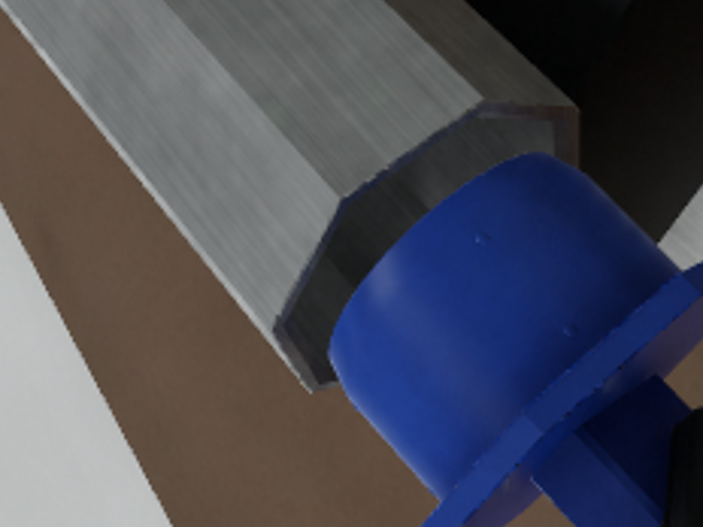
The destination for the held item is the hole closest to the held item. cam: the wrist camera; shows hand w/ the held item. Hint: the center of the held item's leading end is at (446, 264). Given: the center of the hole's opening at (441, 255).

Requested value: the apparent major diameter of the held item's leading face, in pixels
306 px
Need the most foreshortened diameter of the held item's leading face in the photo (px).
93 px
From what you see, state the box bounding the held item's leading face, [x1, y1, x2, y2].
[326, 149, 558, 370]
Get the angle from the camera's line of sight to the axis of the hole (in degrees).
63.0°
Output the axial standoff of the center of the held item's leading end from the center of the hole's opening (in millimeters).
4.8 mm
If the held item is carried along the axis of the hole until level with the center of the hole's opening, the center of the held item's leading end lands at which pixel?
(427, 243)
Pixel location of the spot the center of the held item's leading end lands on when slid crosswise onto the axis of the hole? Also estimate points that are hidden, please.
(460, 275)
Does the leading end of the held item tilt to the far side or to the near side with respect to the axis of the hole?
near side
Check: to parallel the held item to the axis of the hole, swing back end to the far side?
no
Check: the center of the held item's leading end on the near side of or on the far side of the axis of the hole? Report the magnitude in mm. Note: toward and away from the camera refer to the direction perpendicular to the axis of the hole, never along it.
near side, 6.0 mm
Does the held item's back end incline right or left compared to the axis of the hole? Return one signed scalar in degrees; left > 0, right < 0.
-0.7
